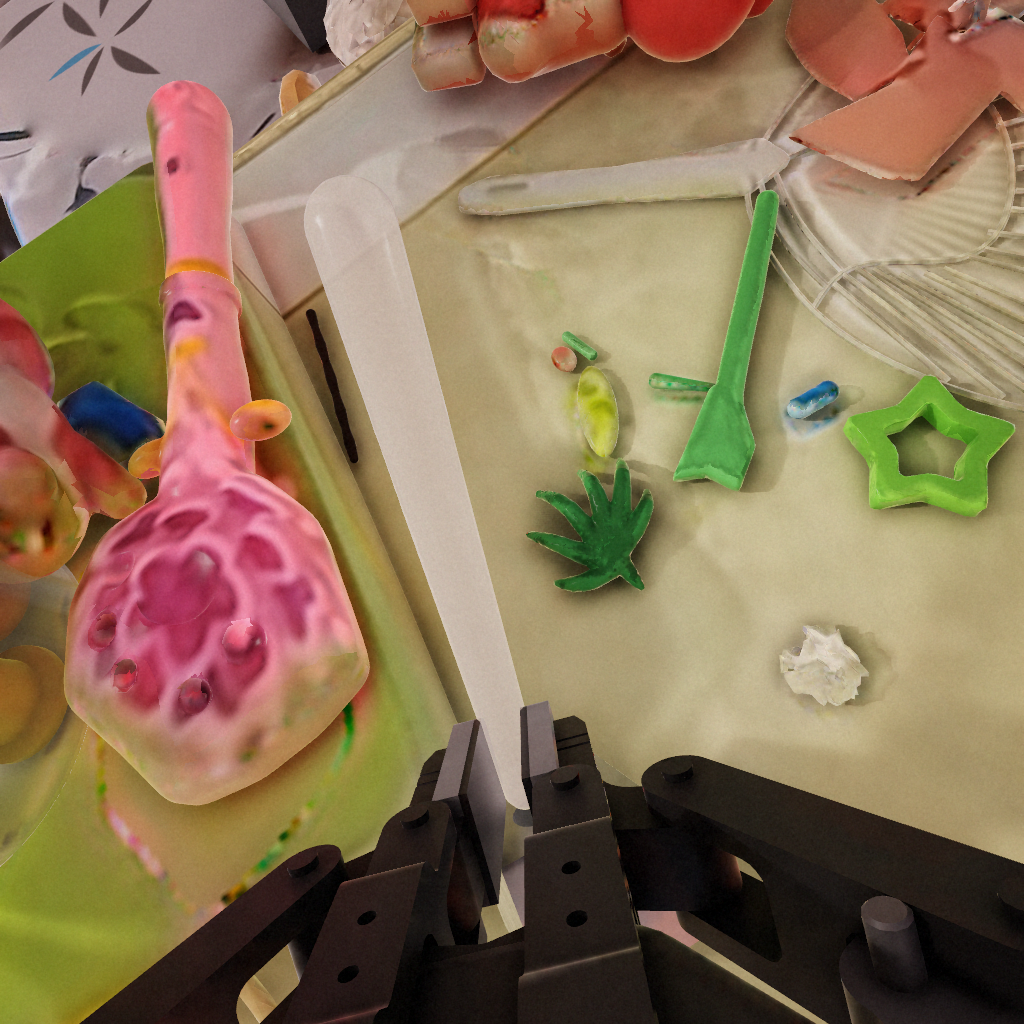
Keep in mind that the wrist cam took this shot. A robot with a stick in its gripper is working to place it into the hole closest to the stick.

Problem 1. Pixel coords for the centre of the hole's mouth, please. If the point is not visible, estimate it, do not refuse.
[539, 808]
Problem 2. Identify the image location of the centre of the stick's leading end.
[529, 804]
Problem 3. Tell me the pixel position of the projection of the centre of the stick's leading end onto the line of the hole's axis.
[536, 800]
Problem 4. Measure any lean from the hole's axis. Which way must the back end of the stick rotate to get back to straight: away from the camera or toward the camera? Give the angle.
Away from the camera, 5°
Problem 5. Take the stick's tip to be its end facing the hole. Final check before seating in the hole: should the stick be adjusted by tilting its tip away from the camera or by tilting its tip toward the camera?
It should be adjusted by tilting its tip 5° toward the camera.
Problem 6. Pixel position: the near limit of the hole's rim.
[544, 822]
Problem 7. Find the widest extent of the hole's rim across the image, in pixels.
58
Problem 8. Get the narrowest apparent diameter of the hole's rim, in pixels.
28
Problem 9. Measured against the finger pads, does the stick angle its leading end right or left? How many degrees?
1 degree right
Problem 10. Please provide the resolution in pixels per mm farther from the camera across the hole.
2.1
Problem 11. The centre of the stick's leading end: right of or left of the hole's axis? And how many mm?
1.8 mm left
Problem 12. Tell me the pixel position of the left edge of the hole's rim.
[512, 820]
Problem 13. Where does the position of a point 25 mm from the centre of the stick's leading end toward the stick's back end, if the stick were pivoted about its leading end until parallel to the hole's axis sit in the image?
[493, 708]
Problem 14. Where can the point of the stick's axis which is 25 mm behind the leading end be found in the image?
[500, 709]
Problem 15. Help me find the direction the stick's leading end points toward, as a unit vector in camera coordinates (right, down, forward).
[0.28, 0.95, 0.15]
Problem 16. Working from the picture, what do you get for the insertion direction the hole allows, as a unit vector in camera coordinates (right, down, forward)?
[0.34, 0.94, 0.08]
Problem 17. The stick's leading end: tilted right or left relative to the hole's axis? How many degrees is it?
3 degrees left
